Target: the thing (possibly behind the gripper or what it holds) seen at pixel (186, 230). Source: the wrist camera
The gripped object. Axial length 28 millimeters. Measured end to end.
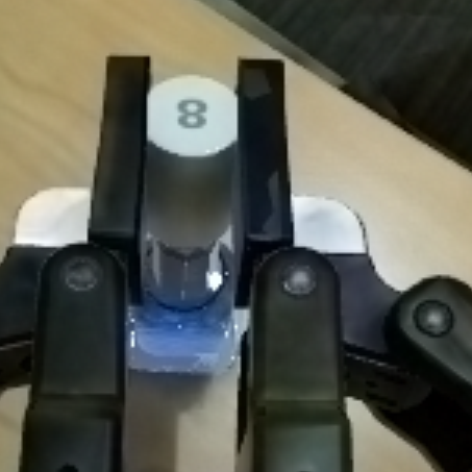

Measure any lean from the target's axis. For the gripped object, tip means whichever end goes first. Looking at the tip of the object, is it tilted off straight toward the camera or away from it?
Toward

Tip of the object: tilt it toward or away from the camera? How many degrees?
Away, 10°

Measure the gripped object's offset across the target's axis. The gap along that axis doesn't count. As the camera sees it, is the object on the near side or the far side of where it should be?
the near side
